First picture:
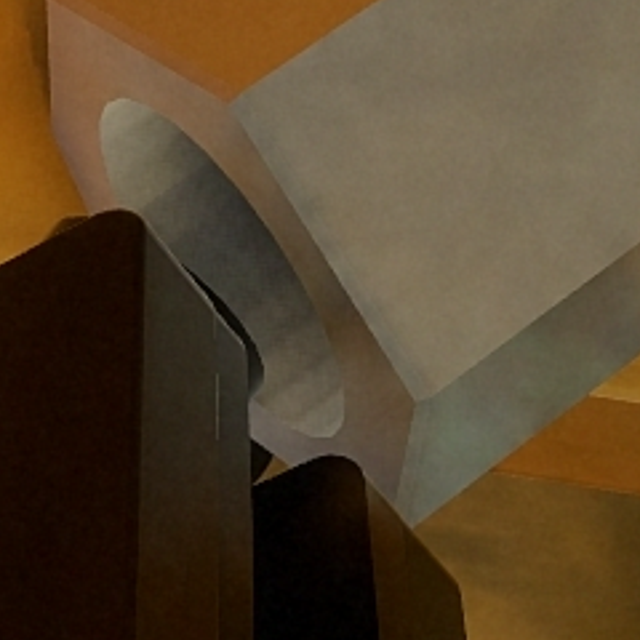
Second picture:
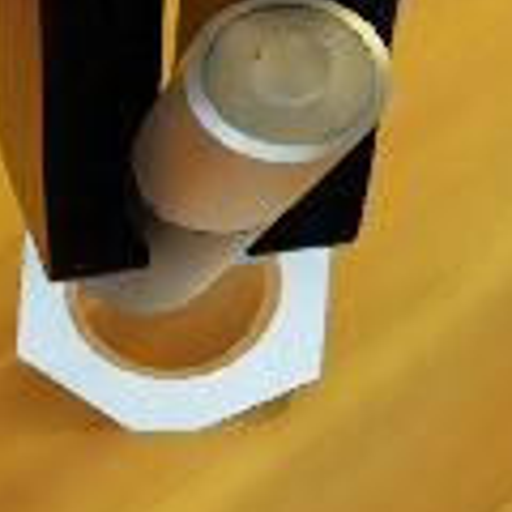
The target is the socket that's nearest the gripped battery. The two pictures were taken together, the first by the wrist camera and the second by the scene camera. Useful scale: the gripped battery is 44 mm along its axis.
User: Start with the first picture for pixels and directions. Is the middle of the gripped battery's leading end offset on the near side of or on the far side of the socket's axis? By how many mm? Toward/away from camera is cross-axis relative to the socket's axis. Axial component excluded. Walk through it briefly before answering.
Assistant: Leading end at (160, 302), socket at (218, 270)
Gap along the axis ≈ 3.8 mm
Pushed straight in, it lands at (235, 250)
Its miss has a component of 25.2 px to the near side
Scale that way ≈ 7.8 px/mm
Offset = 25.2 / 7.8 = 3.2 mm
=> Near side, 3.2 mm
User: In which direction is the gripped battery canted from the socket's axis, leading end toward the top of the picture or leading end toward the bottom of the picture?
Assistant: Up
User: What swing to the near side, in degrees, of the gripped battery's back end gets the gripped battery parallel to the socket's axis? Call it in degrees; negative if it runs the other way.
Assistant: -6
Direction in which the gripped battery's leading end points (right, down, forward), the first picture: [0.55, -0.71, 0.44]
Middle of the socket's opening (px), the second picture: (170, 283)
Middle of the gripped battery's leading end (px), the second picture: (143, 253)
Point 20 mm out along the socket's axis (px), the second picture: (173, 295)
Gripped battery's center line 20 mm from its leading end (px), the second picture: (198, 185)
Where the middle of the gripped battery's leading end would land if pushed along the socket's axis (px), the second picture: (143, 252)
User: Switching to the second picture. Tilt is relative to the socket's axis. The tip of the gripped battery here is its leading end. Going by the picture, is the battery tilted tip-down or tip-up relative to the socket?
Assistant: tip-down
